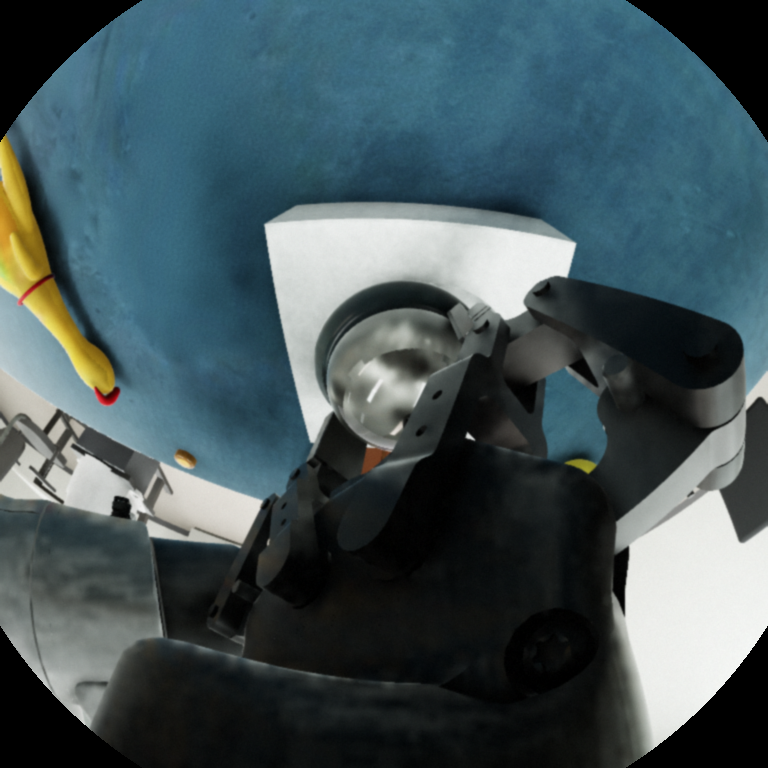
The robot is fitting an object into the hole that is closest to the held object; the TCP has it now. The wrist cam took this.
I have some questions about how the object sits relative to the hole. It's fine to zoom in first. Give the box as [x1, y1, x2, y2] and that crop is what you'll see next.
[140, 100, 560, 520]
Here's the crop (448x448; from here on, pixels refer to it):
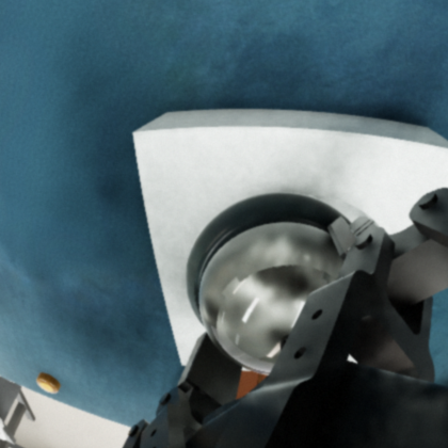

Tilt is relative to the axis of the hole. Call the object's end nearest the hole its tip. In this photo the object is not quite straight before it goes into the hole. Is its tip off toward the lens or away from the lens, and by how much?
Away from the lens, 7.7°

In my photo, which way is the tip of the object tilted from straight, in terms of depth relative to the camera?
Away from the camera

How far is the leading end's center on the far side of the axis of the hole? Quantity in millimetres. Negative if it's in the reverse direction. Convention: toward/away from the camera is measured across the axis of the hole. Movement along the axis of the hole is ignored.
-4

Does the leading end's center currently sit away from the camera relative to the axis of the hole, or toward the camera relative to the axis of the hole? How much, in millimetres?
toward, 4 mm

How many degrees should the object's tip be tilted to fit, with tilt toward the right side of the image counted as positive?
7.4°
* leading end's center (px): (278, 281)
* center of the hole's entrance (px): (306, 278)
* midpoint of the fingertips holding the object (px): (281, 297)
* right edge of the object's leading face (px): (367, 276)
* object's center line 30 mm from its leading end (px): (286, 323)
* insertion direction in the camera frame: [0.08, -0.67, 0.74]
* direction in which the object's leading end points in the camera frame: [-0.04, -0.56, 0.83]
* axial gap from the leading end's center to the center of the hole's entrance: 8 mm
